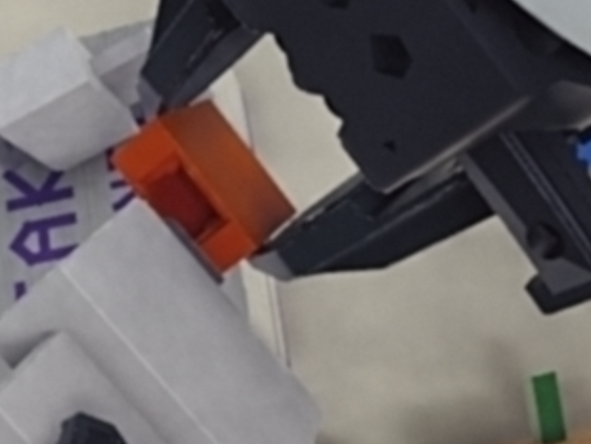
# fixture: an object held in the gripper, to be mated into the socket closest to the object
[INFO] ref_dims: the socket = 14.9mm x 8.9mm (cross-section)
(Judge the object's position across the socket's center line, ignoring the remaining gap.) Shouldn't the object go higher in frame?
Yes

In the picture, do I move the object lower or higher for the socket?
Move it higher in the picture.

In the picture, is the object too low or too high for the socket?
It's too low in the picture.

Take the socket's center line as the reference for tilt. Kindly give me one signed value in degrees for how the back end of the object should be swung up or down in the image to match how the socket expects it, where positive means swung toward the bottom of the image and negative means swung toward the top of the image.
-4°

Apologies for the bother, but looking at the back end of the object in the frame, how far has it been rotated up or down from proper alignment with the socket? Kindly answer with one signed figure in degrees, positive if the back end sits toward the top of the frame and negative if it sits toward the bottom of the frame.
-4°

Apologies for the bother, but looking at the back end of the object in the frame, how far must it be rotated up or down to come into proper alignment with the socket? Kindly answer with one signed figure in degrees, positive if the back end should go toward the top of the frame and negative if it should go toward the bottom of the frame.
+4°

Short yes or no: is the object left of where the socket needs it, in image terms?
No

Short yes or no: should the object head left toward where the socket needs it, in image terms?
Yes

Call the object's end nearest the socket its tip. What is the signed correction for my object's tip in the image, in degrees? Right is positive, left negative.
5°
